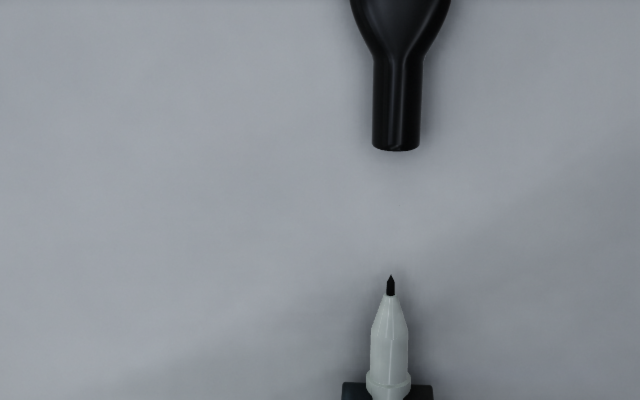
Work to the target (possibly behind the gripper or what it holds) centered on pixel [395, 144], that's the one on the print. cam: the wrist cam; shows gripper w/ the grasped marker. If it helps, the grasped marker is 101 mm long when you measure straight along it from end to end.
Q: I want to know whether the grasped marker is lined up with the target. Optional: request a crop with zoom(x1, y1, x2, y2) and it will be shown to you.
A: zoom(210, 30, 560, 380)
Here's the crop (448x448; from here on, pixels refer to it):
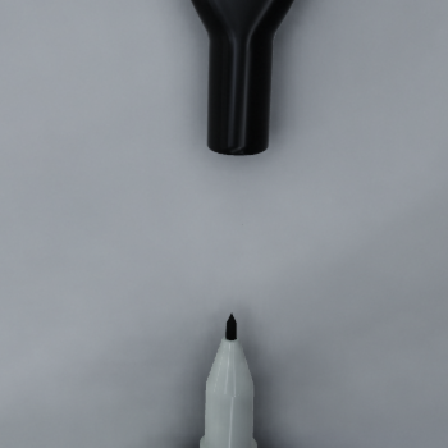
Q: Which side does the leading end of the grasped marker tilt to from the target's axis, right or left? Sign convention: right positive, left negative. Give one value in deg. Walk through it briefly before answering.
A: Leading end at [231, 312]
20 mm back along its center line: [229, 414]
If it were straight, that would be at [228, 407]
The difference has a component of 0.7 px right
At about 5.46 px/mm, that's 0.7 / 5.46 = 0.1 mm
Its rear end leans asin(0.1 / 20) = 0° that way
Answer: 0
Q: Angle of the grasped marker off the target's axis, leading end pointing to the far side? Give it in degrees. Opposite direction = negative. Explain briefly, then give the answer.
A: Leading end at [231, 312]
20 mm back along its center line: [229, 414]
If it were straight, that would be at [228, 407]
The difference has a component of 8.3 px to the near side
At about 3.19 px/mm, that's 8.3 / 3.19 = 2.6 mm
Its rear end leans asin(2.6 / 20) = 7° that way, so its leading end points to the far side
Answer: 7
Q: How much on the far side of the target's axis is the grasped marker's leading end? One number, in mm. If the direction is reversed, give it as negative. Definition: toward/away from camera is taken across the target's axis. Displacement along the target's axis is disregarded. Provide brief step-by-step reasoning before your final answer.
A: Leading end at [231, 312], target at [237, 147]
Gap along the axis ≈ 30.4 mm
Pushed straight in, it lands at [236, 146]
Its miss has a component of 0.2 px to the far side
Scale that way ≈ 1.76 px/mm
Offset = 0.2 / 1.76 = 0.1 mm
Answer: 0.1
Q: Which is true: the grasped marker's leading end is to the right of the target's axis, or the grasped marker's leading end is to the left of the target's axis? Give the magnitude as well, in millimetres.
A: left, 0.2 mm
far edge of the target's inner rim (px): [237, 139]
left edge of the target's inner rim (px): [210, 146]
